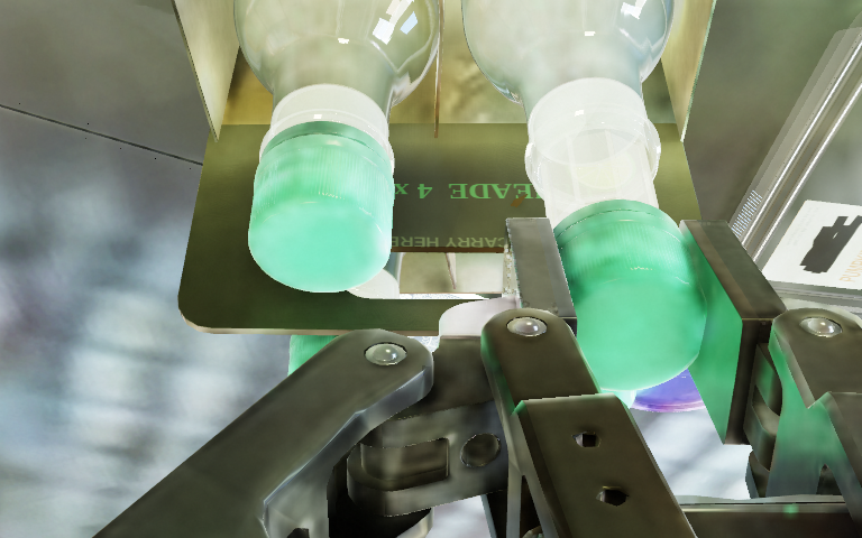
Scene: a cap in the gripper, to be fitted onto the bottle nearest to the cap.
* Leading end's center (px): [611, 259]
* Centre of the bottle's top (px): [605, 232]
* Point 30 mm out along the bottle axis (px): [629, 370]
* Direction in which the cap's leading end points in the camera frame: [0.01, -0.60, 0.80]
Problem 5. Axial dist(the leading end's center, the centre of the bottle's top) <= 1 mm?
No
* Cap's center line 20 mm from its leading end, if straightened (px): [628, 352]
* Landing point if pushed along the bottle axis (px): [606, 230]
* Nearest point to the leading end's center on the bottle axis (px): [610, 261]
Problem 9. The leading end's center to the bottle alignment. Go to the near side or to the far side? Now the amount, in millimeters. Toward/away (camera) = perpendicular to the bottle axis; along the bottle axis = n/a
Far side, 0.4 mm
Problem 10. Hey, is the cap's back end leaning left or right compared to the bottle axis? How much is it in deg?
Right, 2 degrees
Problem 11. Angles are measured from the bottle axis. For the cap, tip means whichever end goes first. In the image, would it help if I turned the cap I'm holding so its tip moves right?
Yes
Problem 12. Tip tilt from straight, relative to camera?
12° away from the camera.
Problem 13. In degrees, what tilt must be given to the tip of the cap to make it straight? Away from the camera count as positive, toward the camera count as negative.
-12°
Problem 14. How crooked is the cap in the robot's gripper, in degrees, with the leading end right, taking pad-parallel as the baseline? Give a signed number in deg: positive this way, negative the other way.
0
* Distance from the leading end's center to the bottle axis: 0.5 mm
